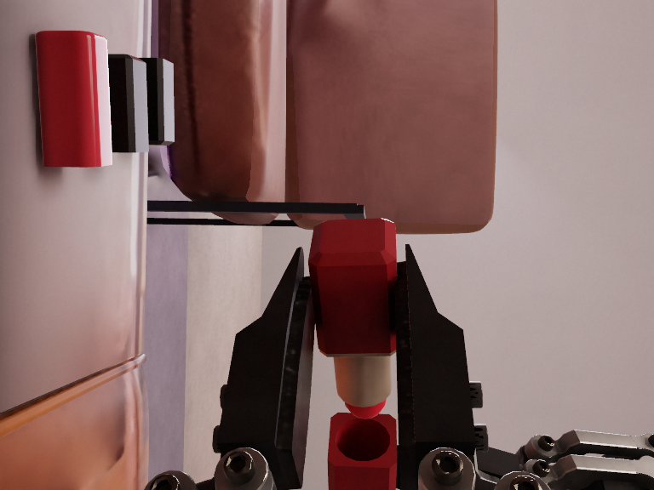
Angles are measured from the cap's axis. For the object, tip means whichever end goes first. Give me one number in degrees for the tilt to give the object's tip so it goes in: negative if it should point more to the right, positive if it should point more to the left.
+4°
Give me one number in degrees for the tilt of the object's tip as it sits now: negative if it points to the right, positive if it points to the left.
-4°
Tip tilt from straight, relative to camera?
2° toward the camera.
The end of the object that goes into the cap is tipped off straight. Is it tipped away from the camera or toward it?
toward
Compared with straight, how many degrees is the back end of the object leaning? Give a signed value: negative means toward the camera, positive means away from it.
+2°
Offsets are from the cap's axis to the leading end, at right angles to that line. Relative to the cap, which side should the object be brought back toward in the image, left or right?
Left
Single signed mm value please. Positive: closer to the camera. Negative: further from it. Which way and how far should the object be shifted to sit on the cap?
-4.4
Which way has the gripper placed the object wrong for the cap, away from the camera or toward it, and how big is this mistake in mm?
Toward the camera, 4.4 mm.
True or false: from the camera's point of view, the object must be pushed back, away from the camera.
True
